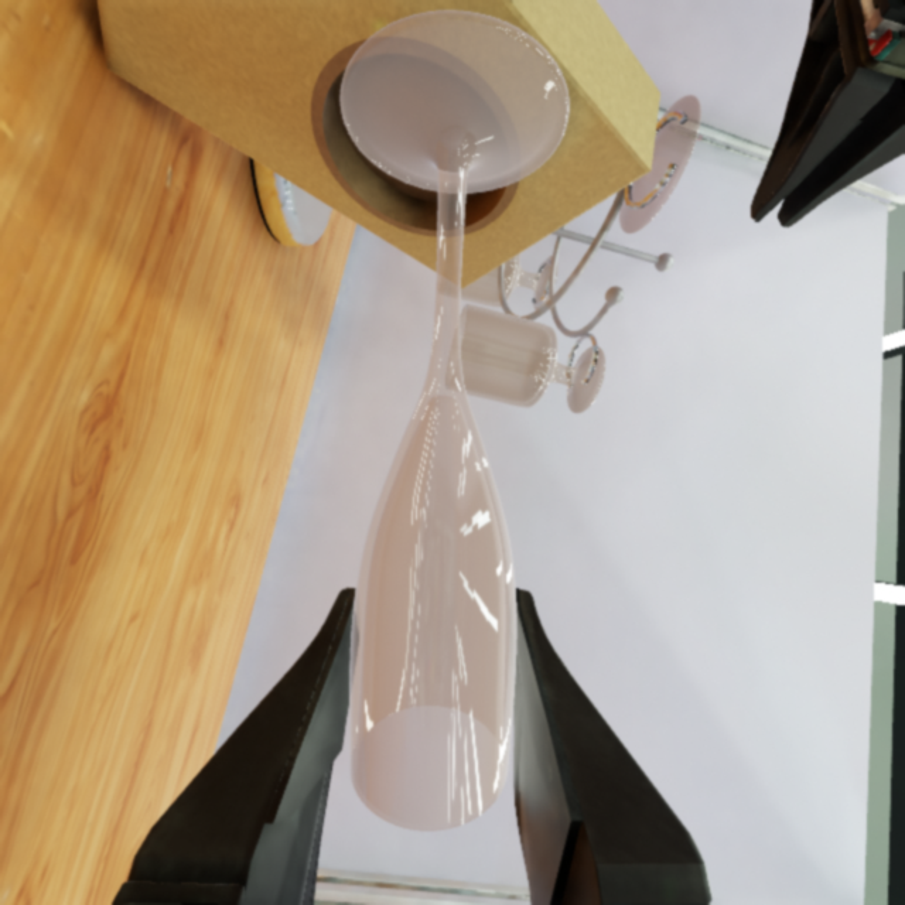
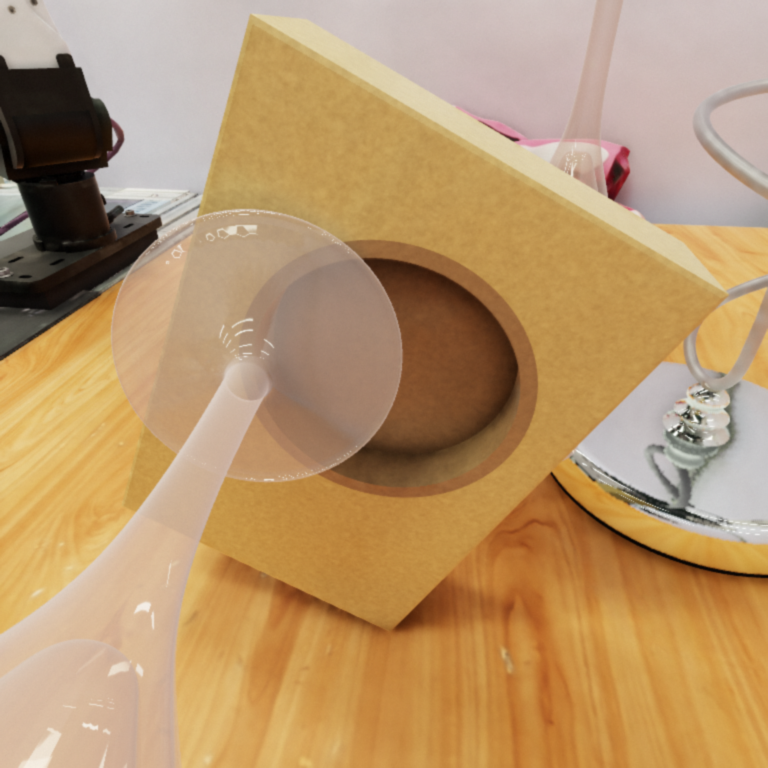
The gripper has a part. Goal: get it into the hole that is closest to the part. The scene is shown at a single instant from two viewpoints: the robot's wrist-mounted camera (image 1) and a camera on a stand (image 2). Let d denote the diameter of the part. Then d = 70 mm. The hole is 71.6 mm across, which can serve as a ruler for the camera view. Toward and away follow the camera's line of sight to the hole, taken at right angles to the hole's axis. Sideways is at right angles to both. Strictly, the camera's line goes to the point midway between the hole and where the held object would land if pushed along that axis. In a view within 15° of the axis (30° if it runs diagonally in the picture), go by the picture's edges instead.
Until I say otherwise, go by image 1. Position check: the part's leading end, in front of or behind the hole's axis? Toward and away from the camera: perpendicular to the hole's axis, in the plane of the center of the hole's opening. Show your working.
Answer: Image 1: leading end at (454, 121), hole at (417, 161)
Image 2: leading end at (260, 357), hole at (381, 388)
Let g be the gap along the axis, d the offset away from image 1's camera, and s the offset to the right in image 1
s ≈ 9.1 mm
In image 1 it looks -14.0 mm out along the axis: 0.72 g + 0.7 d - 0.02 s = -14.0
In image 2 it looks -30.8 mm across the axis (right is positive): 0.98 d - 0.19 s = -30.8
Solving: g = 9.6 mm, d = -29.7 mm
Answer: in front

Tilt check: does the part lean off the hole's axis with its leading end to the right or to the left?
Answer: left

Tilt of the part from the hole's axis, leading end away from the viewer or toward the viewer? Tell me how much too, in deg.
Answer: toward, 12°

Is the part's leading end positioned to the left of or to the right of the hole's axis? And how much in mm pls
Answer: right, 9.1 mm
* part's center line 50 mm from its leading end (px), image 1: (448, 282)
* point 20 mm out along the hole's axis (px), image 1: (406, 205)
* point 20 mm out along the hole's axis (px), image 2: (365, 434)
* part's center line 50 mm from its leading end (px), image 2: (203, 463)
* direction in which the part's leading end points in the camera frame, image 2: [-0.03, -0.38, 0.92]
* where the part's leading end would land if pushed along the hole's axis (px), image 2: (274, 339)
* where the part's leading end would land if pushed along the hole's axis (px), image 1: (460, 96)
